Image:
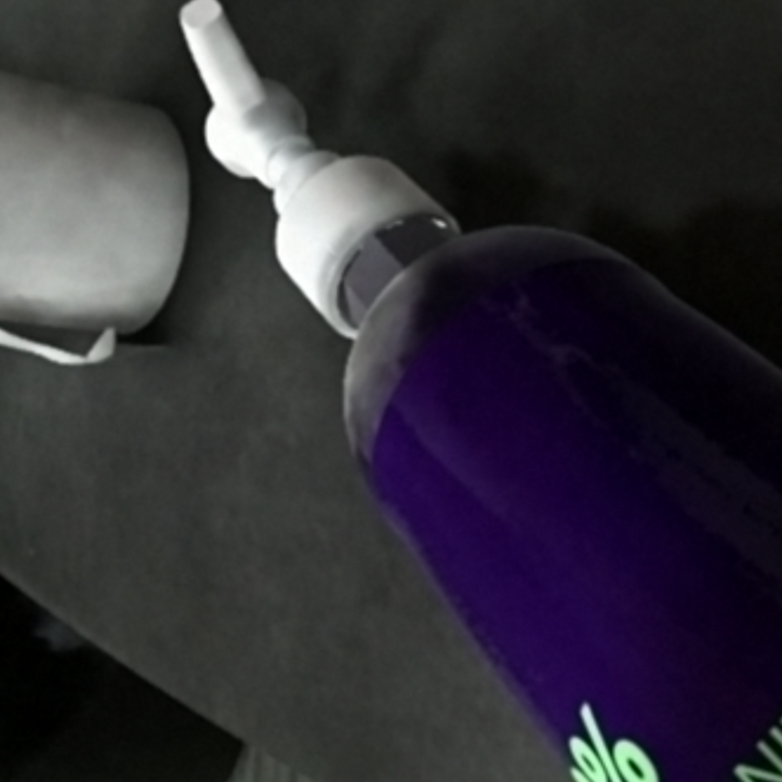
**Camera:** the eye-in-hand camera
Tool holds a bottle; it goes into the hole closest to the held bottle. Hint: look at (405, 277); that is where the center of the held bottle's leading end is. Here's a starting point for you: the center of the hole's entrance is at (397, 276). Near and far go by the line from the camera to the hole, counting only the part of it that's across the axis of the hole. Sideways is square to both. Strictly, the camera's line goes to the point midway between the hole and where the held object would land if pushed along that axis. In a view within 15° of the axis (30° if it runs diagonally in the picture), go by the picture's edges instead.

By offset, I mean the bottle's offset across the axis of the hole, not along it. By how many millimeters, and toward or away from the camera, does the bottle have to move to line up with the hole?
5.7 mm away from the camera.
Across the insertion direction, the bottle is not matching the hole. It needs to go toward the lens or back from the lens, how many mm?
Back from the lens, 5.7 mm.
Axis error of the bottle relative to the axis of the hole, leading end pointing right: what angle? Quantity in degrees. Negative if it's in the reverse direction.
1.0
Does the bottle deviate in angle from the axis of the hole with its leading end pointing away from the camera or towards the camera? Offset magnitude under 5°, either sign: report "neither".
Away
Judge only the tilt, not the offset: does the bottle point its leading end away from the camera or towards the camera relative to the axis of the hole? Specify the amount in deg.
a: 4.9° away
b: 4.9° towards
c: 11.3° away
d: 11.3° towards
c
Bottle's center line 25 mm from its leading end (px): (482, 358)
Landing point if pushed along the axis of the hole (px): (385, 257)
